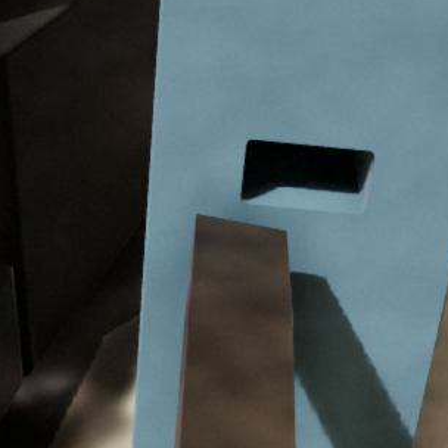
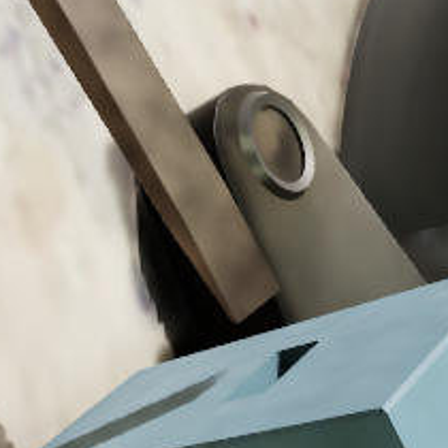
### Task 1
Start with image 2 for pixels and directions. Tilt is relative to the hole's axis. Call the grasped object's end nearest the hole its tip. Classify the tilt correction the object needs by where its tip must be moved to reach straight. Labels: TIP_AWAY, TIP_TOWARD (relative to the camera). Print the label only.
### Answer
TIP_AWAY

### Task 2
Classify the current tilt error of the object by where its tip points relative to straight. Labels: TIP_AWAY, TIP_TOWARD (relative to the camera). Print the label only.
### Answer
TIP_TOWARD

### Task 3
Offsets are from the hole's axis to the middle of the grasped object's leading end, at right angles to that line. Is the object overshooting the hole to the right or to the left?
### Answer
right

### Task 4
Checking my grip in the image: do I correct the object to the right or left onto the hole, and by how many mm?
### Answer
Left, 2.4 mm

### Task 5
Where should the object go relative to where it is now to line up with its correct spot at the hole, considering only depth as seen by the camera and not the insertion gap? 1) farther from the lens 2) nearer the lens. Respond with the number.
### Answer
2

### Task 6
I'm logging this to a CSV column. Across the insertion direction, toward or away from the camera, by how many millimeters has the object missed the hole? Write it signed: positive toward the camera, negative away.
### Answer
-7.3

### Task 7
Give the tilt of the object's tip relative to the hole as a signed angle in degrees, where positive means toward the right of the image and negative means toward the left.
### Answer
+3.4°

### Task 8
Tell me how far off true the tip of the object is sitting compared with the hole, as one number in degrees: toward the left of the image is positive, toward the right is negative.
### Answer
-3.4°
